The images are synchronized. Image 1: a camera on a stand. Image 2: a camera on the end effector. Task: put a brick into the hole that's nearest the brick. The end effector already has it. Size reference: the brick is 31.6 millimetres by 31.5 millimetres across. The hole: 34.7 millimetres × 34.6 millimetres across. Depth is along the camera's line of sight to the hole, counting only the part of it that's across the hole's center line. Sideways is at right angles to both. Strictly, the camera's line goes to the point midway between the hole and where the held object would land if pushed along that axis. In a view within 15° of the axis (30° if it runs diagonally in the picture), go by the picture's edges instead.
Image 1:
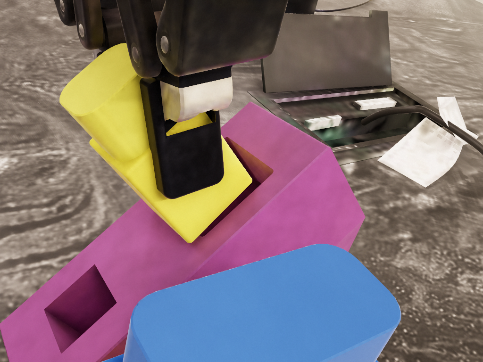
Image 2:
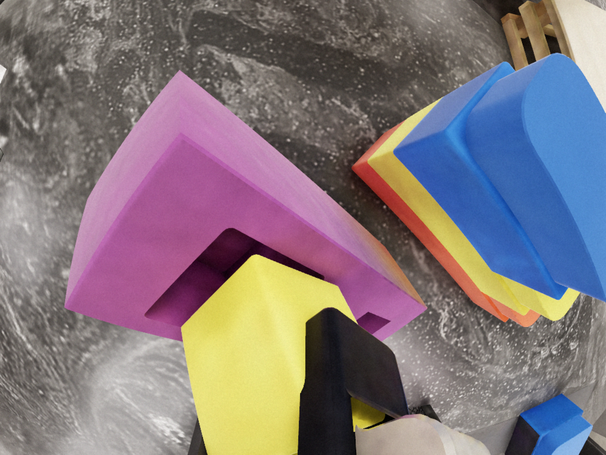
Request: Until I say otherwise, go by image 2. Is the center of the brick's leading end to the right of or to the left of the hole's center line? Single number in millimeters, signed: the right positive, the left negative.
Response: 5
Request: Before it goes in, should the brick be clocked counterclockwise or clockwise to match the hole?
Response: clockwise
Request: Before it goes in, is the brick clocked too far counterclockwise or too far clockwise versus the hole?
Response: counterclockwise
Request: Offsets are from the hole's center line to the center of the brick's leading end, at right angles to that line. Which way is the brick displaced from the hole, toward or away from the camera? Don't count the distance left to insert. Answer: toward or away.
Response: away
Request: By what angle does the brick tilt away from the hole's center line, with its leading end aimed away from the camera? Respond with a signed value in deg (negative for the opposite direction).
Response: 0
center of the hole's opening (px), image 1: (215, 183)
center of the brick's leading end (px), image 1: (199, 194)
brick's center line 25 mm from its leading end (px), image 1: (162, 149)
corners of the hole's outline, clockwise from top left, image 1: (161, 193), (226, 135), (275, 171), (202, 238)
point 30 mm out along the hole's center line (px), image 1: (172, 128)
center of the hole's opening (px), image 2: (236, 298)
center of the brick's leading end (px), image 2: (261, 308)
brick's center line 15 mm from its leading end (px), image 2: (279, 359)
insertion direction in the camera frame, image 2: [-0.35, -0.66, 0.66]
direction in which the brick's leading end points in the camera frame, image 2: [-0.35, -0.66, 0.66]
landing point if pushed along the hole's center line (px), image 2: (259, 302)
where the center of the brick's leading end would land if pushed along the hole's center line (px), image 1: (202, 197)
